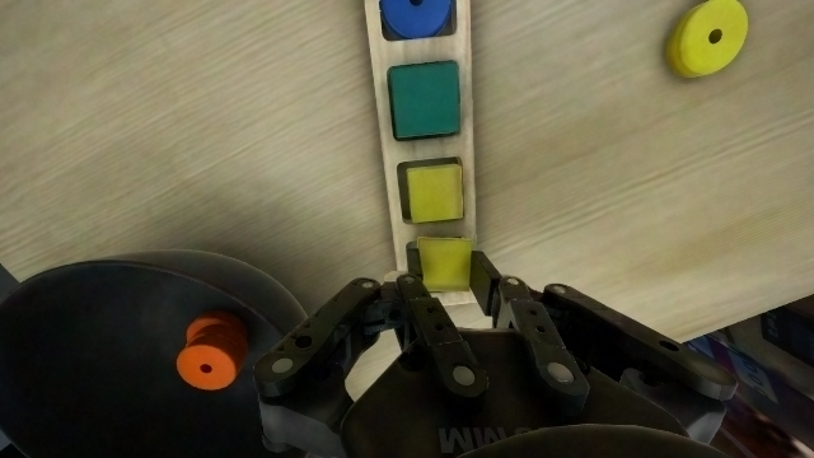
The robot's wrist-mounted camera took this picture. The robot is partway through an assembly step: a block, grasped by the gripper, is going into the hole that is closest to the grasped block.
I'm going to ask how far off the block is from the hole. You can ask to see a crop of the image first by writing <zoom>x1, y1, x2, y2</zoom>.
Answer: <zoom>370, 190, 500, 320</zoom>
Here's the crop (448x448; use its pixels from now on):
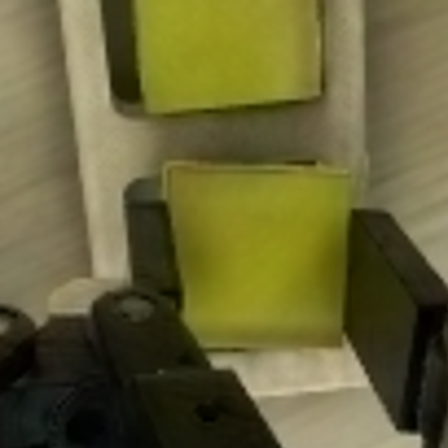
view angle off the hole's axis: 26 deg
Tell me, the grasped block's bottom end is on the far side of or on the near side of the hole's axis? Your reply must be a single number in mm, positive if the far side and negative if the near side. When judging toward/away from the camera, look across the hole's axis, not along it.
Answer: -5.0
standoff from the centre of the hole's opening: 6.9 mm
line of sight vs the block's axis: 14 deg
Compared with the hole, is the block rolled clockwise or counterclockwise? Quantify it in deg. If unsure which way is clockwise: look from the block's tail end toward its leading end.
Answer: 9 deg clockwise
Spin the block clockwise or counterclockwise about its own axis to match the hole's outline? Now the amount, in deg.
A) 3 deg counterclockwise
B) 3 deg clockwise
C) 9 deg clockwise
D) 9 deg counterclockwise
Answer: D
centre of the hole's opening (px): (231, 262)
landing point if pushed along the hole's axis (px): (240, 235)
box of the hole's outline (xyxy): [119, 157, 336, 361]
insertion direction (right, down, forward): [-0.04, -0.29, 0.96]
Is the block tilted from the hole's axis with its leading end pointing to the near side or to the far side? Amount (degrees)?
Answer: 13 deg to the far side
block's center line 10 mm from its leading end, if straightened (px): (255, 272)
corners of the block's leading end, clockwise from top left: (162, 161), (337, 167), (328, 336), (155, 331)
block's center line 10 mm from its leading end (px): (255, 259)
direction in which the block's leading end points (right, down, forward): [-0.04, -0.05, 1.00]
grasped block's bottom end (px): (246, 249)
